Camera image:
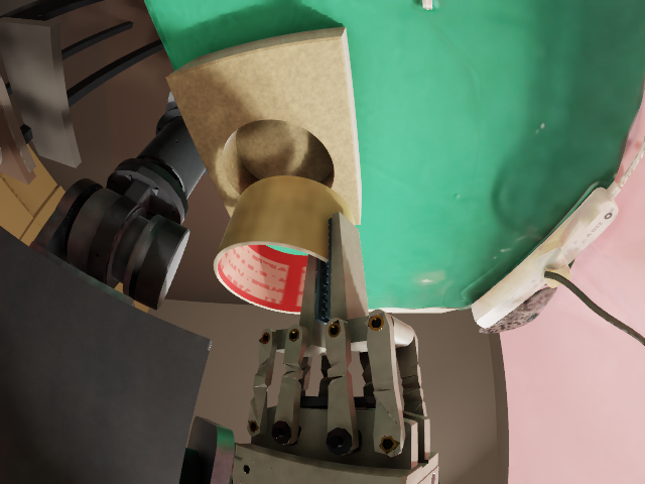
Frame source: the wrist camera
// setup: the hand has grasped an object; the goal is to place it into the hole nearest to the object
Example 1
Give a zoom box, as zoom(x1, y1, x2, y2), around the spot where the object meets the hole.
zoom(150, 30, 450, 330)
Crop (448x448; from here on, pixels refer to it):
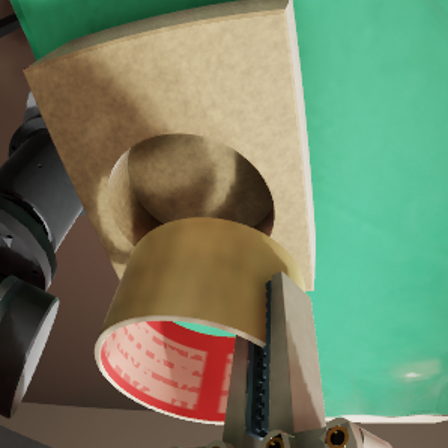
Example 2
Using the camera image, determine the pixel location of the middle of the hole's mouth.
(188, 211)
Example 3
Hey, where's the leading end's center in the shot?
(215, 287)
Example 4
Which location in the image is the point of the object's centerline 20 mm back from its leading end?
(207, 322)
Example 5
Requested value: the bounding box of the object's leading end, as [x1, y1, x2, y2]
[129, 216, 305, 338]
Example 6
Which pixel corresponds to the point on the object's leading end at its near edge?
(240, 222)
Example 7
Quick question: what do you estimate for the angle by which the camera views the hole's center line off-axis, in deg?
40
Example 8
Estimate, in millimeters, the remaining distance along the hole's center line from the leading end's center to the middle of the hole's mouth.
31 mm
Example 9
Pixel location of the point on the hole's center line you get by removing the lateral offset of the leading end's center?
(171, 254)
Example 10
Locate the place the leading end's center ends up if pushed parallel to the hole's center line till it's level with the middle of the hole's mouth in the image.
(226, 241)
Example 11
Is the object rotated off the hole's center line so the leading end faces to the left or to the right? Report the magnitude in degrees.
1° left
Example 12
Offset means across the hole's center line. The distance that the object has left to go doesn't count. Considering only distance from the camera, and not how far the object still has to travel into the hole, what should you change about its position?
Move it closer to the camera
